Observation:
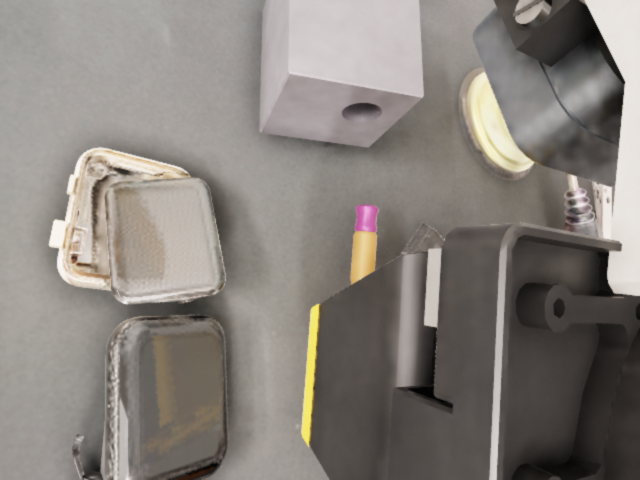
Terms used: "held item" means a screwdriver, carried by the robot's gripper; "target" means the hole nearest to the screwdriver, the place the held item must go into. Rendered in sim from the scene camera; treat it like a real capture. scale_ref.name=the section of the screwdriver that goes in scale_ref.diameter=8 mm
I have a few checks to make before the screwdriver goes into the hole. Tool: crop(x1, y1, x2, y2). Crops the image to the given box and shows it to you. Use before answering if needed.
crop(210, 60, 490, 340)
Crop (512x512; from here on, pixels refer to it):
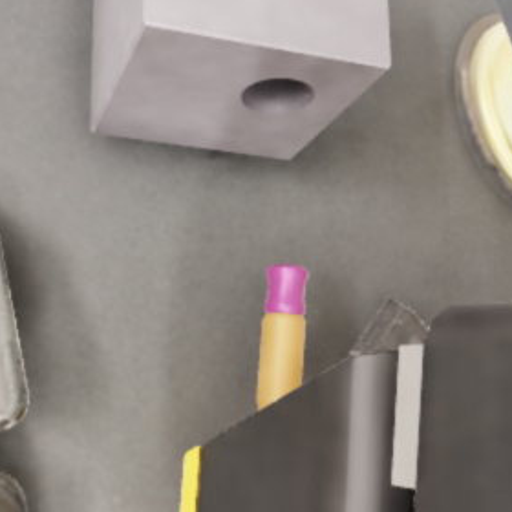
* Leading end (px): (287, 267)
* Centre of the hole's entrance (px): (277, 96)
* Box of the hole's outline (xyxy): [240, 78, 314, 113]
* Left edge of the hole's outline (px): (240, 98)
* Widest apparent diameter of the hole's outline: 74 px
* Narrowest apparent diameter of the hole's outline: 34 px
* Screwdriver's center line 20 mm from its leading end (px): (280, 374)
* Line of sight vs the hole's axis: 63 degrees
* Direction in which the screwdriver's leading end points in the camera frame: [0.08, -0.99, 0.08]
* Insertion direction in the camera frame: [0.00, -0.98, 0.21]
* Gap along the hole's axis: 30 mm
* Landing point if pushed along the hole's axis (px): (284, 118)
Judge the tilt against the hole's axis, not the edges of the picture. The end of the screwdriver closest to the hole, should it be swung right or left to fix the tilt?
It should be swung left.
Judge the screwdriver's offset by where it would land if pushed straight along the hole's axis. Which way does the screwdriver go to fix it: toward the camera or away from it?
Toward the camera, 9 mm.
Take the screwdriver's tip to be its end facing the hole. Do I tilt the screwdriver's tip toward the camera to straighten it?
No.
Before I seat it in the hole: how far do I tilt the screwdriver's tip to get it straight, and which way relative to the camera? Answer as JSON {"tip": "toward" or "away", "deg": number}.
{"tip": "away", "deg": 7}
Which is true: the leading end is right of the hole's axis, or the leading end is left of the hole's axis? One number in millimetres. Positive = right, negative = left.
1
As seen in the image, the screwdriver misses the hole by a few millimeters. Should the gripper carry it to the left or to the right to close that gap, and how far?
To the left, 1 mm
